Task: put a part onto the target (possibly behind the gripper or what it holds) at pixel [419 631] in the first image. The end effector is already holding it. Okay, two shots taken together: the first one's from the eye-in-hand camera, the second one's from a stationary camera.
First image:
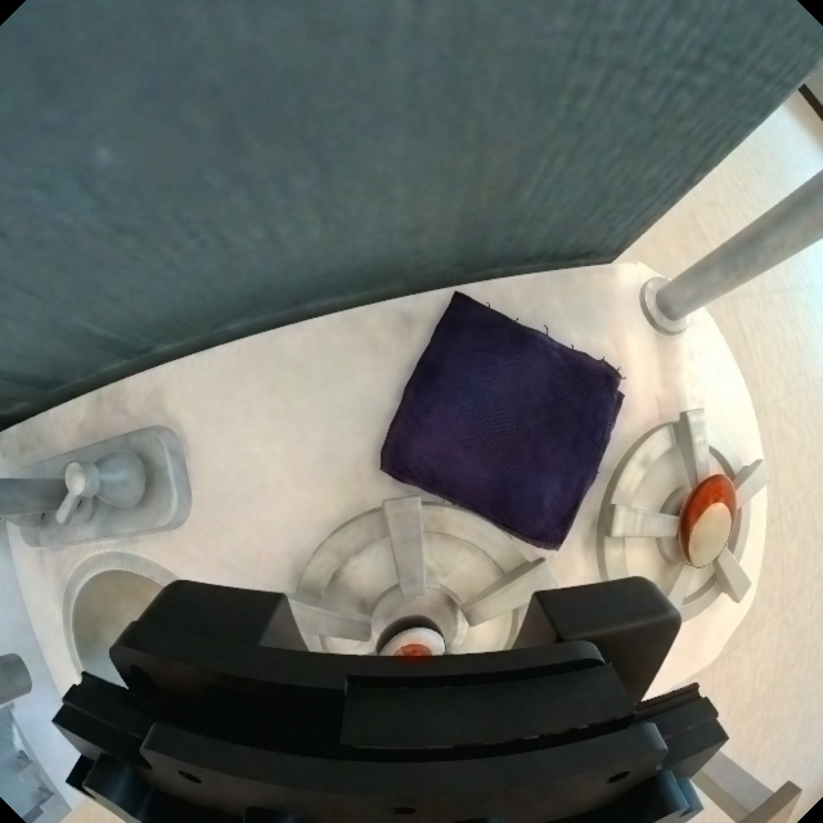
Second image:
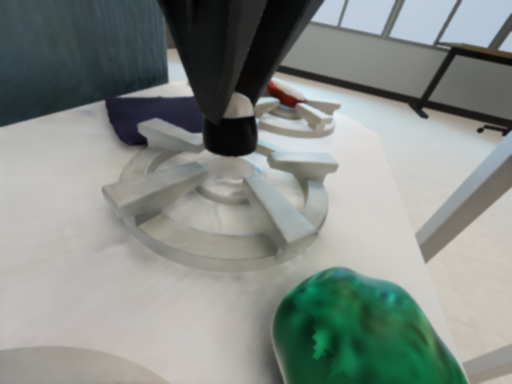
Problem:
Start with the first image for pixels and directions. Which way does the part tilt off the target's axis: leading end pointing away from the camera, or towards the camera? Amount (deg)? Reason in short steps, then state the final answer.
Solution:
If it were straight, the part would be seen about 27° from end-on
It's seen about 18° from end-on
Its rear end leans 27 - 18 = 9° towards the camera, so its leading end points away from the camera
=> 9° away
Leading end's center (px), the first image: (408, 646)
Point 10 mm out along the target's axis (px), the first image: (420, 640)
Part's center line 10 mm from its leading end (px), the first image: (410, 653)
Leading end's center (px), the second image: (229, 147)
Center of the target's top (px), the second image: (232, 167)
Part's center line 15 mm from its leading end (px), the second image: (228, 120)
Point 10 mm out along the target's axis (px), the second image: (233, 154)
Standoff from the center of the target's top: 17.0 mm
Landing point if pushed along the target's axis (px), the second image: (226, 171)
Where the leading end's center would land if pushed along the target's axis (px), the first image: (407, 632)
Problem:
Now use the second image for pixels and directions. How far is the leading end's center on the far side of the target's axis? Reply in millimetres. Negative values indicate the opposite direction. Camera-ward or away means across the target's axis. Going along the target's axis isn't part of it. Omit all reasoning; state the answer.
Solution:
-4.8
